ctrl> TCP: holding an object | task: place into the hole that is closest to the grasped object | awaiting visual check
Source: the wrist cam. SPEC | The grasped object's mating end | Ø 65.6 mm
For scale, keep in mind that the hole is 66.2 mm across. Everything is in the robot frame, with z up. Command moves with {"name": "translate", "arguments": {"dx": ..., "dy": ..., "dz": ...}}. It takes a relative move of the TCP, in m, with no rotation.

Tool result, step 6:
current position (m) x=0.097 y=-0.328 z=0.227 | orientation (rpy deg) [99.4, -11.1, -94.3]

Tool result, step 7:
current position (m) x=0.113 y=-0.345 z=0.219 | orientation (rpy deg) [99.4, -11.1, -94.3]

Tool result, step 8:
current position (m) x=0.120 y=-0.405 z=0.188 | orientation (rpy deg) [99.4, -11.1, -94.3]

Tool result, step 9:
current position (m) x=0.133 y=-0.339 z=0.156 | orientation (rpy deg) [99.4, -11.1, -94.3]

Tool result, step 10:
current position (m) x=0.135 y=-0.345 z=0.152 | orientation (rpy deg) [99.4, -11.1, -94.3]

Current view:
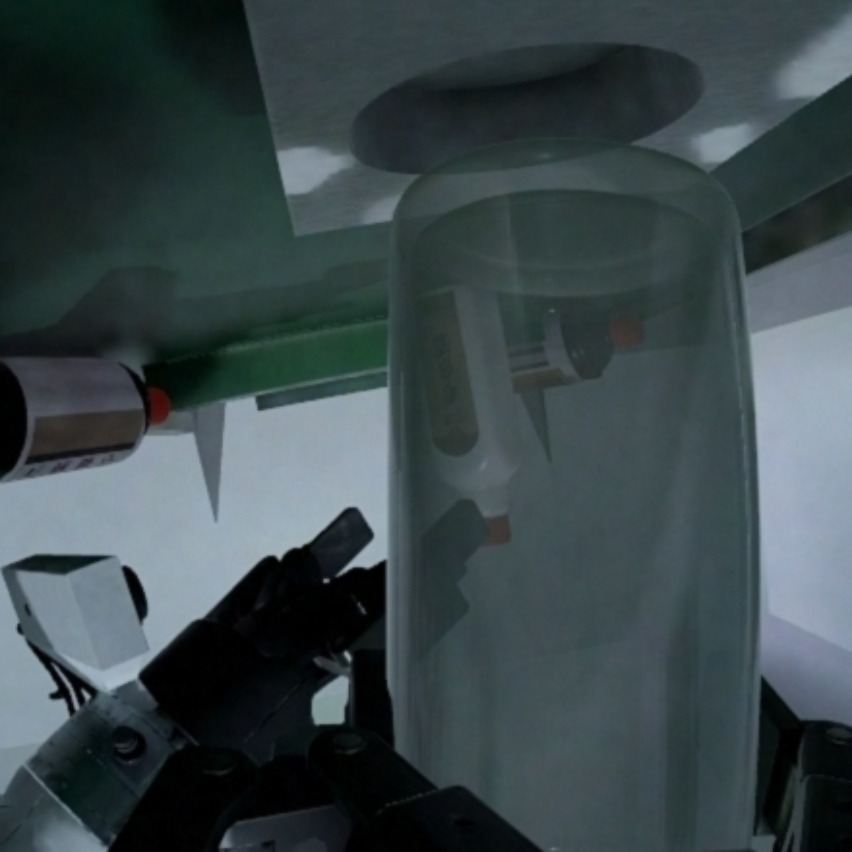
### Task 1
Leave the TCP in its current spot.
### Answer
{"name": "translate", "arguments": {"dx": 0.000, "dy": 0.000, "dz": 0.000}}
